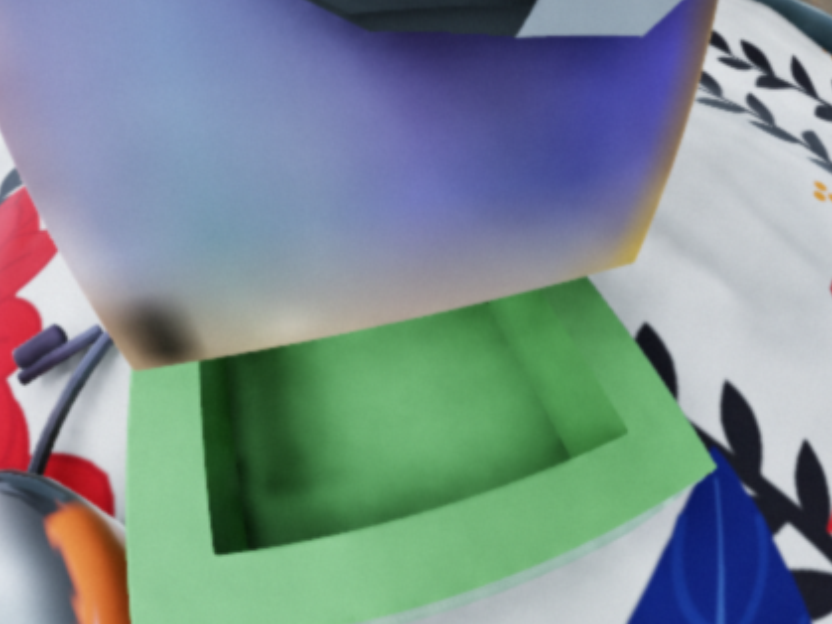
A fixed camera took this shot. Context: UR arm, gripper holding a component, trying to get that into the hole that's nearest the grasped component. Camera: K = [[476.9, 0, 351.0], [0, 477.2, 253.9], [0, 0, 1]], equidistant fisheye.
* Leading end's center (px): (351, 169)
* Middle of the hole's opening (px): (380, 334)
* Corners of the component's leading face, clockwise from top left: (173, 121), (457, 77), (636, 264), (132, 374)
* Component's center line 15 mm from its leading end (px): (344, 74)
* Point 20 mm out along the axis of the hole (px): (377, 246)
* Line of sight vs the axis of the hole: 38°
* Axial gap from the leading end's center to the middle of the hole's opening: 26.9 mm
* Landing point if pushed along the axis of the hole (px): (360, 294)

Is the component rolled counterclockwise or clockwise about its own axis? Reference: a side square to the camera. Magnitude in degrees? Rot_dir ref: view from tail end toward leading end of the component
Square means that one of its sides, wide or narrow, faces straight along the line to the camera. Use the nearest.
10° counterclockwise

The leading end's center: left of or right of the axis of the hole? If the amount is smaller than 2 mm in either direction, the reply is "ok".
Left

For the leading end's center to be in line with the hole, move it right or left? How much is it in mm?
3.0 mm right

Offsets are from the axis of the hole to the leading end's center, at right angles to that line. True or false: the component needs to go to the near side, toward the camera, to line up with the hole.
True

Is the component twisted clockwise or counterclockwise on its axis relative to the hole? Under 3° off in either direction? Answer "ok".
ok
